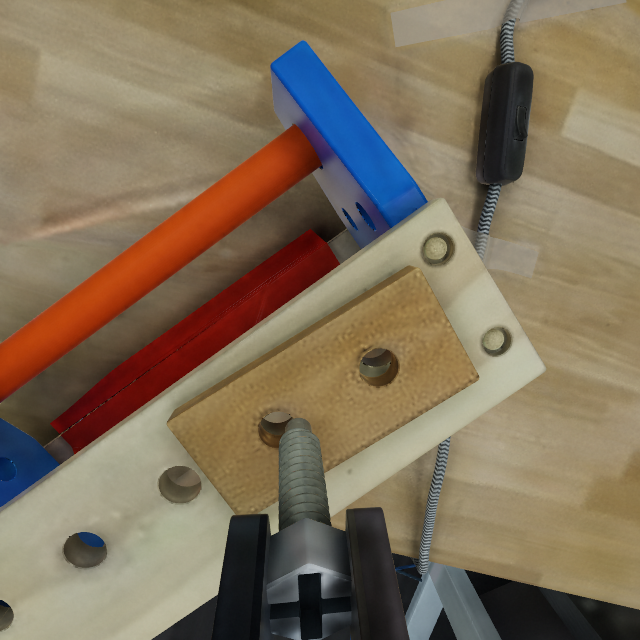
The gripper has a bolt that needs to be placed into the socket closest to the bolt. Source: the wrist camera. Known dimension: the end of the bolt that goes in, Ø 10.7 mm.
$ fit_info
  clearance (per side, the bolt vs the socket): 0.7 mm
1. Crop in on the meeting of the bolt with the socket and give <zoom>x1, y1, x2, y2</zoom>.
<zoom>170, 290, 430, 550</zoom>
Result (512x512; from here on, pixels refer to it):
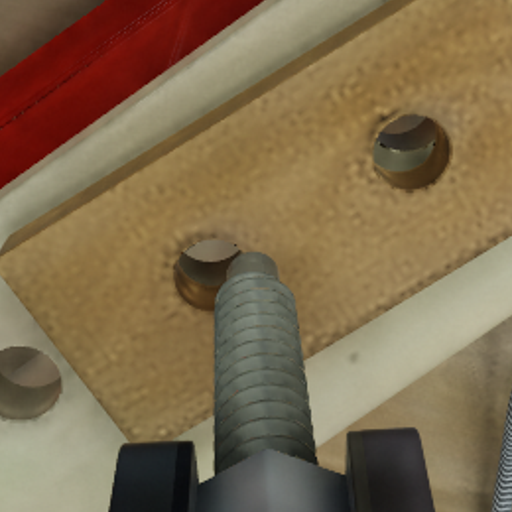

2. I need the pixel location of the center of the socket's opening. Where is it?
(212, 276)

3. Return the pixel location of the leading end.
(252, 271)

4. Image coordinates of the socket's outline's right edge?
(252, 275)

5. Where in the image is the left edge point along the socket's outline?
(173, 278)

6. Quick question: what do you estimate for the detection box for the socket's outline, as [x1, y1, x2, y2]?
[173, 240, 251, 312]

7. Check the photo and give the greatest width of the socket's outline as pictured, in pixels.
78 px

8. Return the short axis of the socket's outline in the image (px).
71 px

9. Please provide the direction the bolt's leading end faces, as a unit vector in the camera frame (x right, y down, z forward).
[-0.09, -0.36, 0.93]

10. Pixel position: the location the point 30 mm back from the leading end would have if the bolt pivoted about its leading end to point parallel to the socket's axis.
(262, 396)

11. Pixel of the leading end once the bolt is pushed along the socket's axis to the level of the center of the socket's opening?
(250, 240)

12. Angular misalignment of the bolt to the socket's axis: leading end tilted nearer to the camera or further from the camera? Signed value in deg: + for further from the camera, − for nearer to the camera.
-9.5

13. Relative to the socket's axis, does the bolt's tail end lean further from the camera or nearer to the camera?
Further

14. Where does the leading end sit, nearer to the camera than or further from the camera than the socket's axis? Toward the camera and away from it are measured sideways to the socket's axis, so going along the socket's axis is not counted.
Nearer
